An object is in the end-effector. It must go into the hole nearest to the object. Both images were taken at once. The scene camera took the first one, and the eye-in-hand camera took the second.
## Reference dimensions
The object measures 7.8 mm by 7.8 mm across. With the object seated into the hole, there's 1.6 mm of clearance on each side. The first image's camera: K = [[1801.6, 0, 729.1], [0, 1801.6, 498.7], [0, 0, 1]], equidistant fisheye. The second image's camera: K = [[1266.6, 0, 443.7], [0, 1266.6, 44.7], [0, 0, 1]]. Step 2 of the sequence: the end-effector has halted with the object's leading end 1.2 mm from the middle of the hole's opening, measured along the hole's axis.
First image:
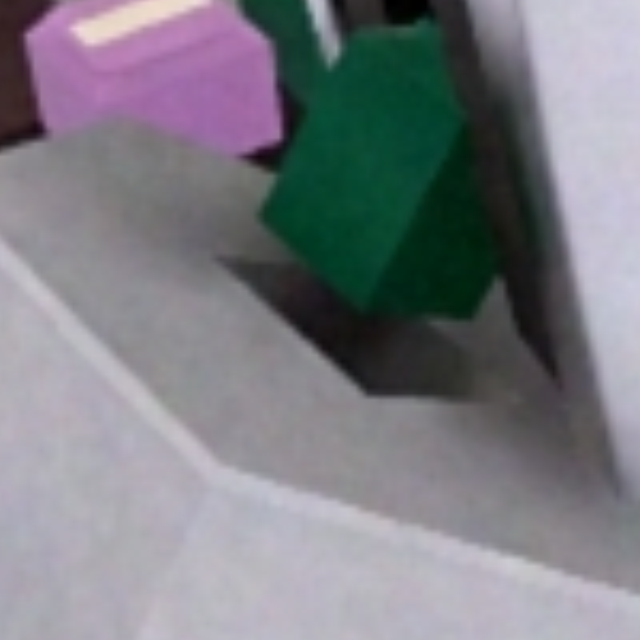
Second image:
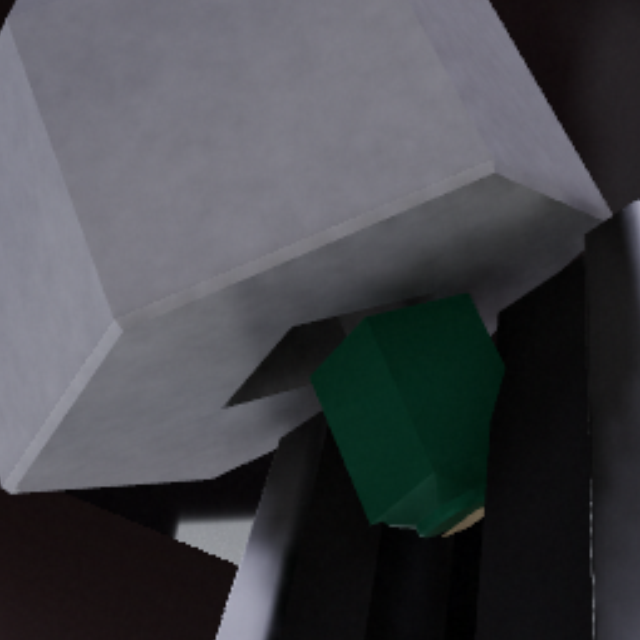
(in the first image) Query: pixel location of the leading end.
[364, 269]
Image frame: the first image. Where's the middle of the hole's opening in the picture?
[371, 330]
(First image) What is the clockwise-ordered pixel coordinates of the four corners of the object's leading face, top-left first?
[254, 218], [366, 233], [472, 321], [362, 311]
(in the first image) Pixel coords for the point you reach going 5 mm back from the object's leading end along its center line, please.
[415, 175]
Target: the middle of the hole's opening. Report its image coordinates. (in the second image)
[330, 350]
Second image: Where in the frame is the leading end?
[388, 334]
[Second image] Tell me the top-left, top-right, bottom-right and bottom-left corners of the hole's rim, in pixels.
[292, 326], [439, 291], [361, 370], [220, 409]
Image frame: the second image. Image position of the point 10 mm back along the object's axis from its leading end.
[458, 488]
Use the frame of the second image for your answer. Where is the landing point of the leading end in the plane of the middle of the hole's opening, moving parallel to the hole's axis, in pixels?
[381, 317]
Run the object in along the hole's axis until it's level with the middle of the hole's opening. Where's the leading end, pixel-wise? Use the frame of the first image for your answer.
[353, 292]
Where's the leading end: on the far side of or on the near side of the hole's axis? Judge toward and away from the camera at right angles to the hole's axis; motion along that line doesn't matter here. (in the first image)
far side
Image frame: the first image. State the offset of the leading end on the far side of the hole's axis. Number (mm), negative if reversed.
3.7
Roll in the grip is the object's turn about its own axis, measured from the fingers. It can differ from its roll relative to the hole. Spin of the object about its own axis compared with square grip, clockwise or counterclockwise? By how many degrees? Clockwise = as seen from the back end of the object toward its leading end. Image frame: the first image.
21.4 degrees counterclockwise
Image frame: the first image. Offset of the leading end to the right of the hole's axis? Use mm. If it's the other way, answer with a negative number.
-1.5
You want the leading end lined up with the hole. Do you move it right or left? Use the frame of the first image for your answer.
right
